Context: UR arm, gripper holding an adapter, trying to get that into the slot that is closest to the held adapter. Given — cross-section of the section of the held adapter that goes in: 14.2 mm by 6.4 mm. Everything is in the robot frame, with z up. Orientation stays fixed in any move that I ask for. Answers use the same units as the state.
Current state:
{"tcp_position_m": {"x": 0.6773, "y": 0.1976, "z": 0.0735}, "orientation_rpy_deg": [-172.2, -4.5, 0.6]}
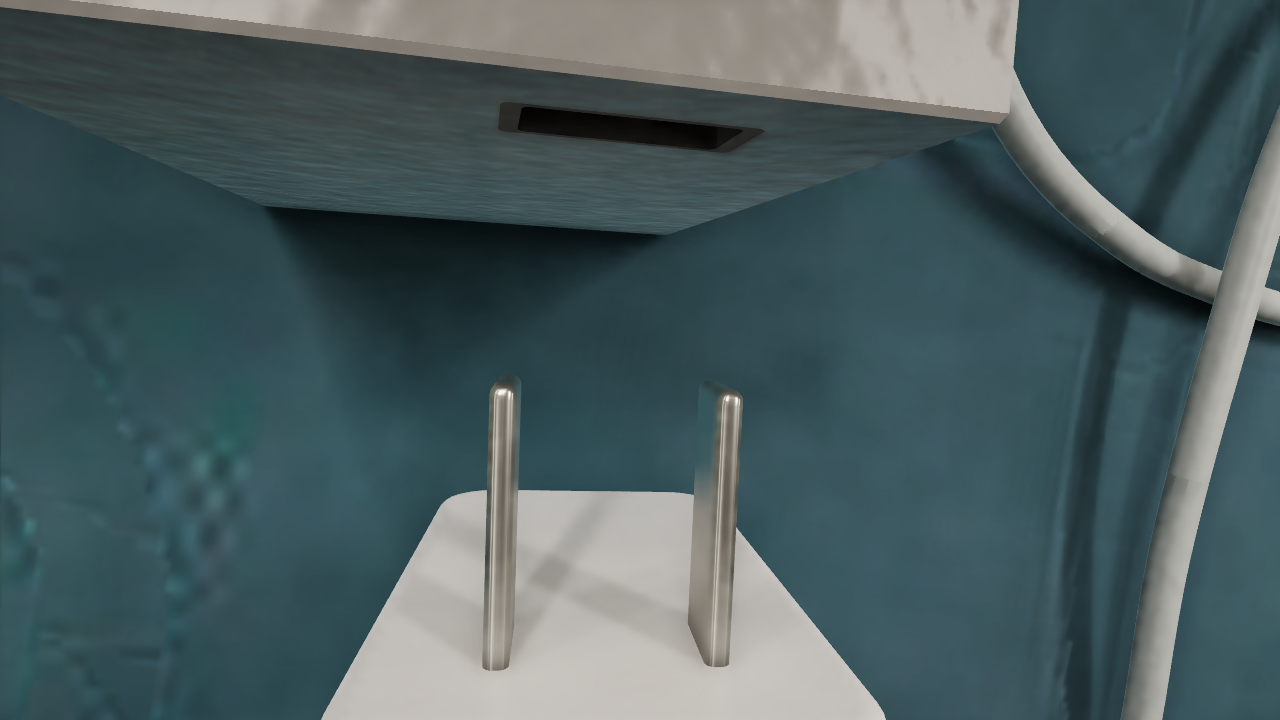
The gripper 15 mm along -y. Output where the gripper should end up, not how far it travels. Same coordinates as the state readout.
{"x": 0.6773, "y": 0.1826, "z": 0.0735}
